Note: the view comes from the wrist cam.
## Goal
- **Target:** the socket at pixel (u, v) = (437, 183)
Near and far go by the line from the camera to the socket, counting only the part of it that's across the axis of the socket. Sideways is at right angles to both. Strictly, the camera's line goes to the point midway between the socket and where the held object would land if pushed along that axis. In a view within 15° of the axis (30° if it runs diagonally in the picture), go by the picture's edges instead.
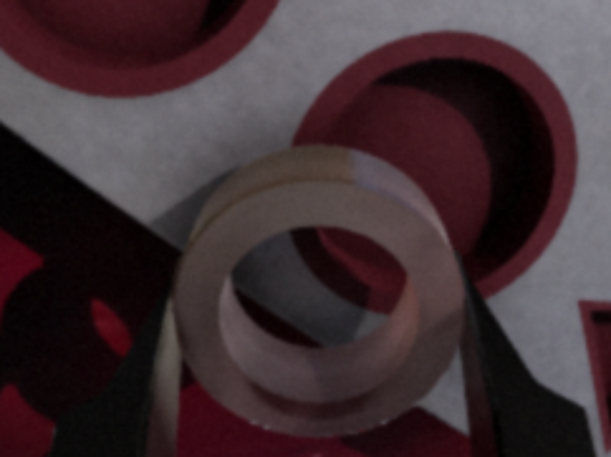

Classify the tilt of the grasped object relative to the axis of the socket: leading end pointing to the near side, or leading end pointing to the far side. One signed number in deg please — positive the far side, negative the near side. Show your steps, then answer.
Leading end at (318, 270)
10 mm back along its center line: (318, 298)
If it were straight, that would be at (329, 302)
The difference has a component of 8.1 px to the near side
At about 5.72 px/mm, that's 8.1 / 5.72 = 1.4 mm
Its tail end leans asin(1.4 / 10) = 8° that way, so its leading end points to the far side
Answer: 8

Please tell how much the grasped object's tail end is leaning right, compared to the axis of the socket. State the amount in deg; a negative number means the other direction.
-7
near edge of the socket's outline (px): (382, 74)
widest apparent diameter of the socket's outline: 256 px
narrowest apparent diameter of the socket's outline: 225 px
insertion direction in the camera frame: [-0.19, -0.34, 0.92]
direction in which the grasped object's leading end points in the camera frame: [-0.02, -0.27, 0.96]
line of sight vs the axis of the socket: 29°
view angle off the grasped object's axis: 24°
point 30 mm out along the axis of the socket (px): (501, 265)
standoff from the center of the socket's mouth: 8.4 mm
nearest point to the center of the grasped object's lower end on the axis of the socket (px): (453, 203)
